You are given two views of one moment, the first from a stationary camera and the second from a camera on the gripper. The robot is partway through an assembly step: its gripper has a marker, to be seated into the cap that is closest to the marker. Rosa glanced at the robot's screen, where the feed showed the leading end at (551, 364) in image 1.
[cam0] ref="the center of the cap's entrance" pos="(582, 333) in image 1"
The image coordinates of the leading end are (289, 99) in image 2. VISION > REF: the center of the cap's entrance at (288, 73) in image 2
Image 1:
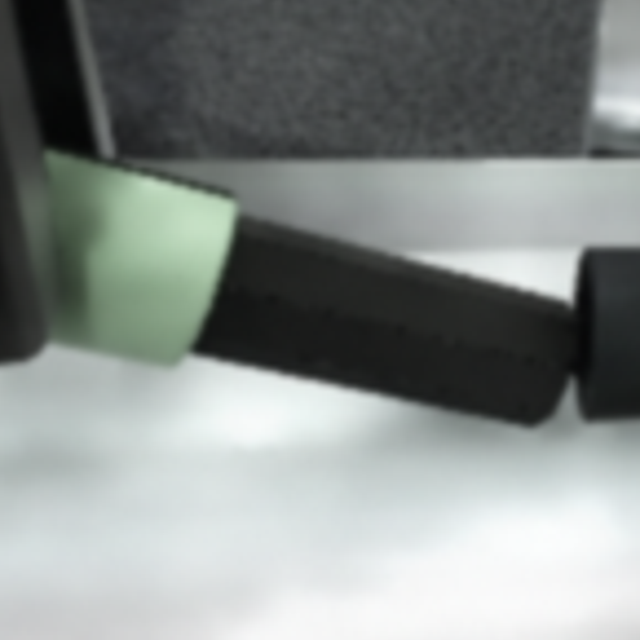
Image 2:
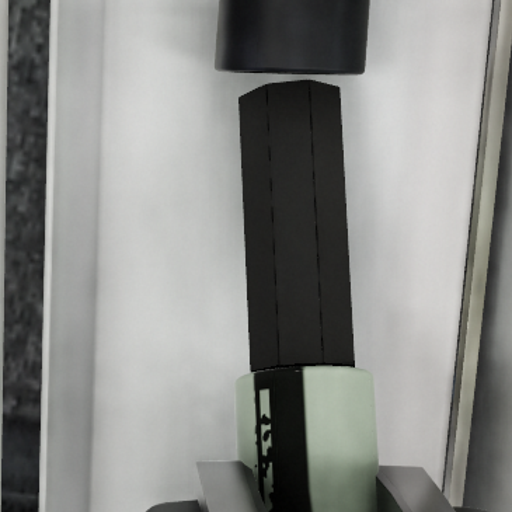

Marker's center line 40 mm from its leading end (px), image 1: (169, 271)
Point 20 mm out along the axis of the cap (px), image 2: (277, 230)
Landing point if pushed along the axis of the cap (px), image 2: (291, 73)
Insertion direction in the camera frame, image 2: [0.03, -0.97, -0.24]

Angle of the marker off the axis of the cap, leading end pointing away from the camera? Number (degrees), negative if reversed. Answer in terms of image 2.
21

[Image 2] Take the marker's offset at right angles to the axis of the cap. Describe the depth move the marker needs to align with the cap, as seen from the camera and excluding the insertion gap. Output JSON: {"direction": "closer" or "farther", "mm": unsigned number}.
{"direction": "closer", "mm": 3}

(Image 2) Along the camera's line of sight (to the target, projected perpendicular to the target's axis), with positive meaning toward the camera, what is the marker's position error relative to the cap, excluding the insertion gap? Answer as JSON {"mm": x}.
{"mm": -3}
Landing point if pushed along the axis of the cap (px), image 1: (581, 362)

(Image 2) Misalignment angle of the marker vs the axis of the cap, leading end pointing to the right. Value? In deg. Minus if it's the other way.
-7
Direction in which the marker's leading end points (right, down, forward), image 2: [-0.02, -0.99, 0.13]
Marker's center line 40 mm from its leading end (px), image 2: (304, 402)
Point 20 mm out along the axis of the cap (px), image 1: (391, 340)
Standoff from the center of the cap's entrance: 3 mm
